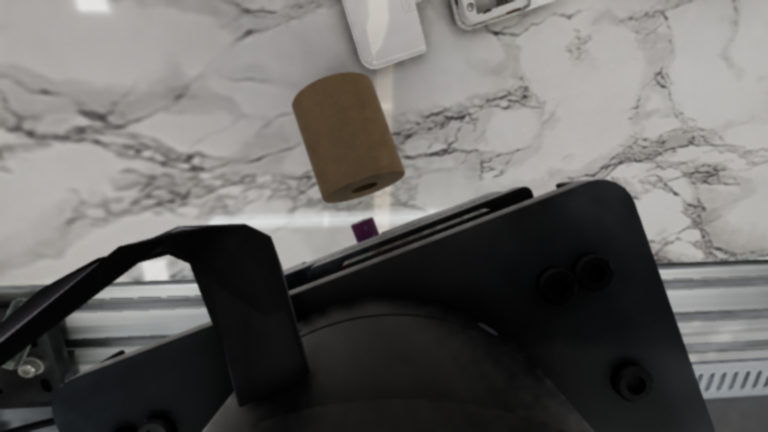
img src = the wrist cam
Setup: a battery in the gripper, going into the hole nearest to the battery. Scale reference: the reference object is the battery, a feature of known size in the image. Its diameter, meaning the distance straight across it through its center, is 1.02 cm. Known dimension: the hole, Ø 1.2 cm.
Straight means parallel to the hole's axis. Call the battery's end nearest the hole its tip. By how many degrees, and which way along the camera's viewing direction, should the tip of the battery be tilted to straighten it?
11° away from the camera

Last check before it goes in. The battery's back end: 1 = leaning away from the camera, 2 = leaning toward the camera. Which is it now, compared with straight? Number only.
1

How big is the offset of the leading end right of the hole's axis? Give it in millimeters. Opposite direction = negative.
-6.0
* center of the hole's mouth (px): (364, 187)
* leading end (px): (361, 220)
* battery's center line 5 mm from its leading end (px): (365, 231)
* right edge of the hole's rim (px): (377, 183)
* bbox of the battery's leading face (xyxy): [350, 215, 372, 224]
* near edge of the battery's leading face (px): (361, 221)
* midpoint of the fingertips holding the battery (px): (391, 295)
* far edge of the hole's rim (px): (365, 190)
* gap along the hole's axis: 13.3 mm
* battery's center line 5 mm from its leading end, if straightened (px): (365, 231)
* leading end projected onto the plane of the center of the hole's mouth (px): (351, 191)
